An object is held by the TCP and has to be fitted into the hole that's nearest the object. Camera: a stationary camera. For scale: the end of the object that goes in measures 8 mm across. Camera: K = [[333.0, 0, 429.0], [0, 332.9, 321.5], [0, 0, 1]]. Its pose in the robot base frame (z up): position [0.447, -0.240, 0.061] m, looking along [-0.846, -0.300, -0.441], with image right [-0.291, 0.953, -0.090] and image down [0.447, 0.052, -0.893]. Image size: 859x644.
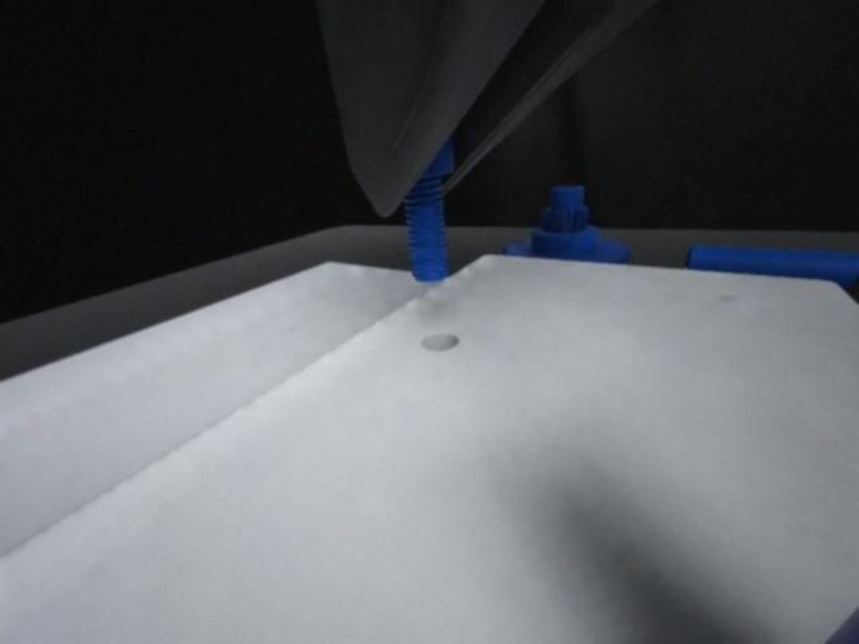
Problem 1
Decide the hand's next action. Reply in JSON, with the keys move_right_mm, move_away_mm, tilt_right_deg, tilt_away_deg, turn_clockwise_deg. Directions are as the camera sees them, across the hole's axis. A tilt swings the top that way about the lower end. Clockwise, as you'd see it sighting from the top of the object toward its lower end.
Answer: {"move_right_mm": 0.7, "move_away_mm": 1.8, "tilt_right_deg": 0, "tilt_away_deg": 0, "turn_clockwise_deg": 0}
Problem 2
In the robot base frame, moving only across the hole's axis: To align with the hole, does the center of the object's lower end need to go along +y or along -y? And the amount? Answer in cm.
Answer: +y, 0.01 cm
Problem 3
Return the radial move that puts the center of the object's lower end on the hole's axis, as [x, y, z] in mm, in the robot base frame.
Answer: [-1.9, 0.1, 0.0]
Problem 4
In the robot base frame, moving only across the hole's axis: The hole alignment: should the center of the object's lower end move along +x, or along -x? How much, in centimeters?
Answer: -x, 0.19 cm
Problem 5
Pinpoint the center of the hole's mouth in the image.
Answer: (439, 340)
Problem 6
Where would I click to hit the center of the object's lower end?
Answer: (430, 275)
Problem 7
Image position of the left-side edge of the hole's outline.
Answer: (421, 342)
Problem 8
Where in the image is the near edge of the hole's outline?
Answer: (440, 350)
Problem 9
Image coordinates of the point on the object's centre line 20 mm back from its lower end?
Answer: (421, 176)
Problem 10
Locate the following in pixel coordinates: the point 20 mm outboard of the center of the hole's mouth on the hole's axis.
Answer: (432, 262)
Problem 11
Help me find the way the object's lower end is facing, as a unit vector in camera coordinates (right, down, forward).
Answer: [0.09, 0.89, 0.45]
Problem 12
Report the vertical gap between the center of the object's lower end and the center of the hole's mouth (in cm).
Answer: 1.75 cm
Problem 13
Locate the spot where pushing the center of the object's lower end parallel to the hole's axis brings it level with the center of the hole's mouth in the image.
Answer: (437, 344)
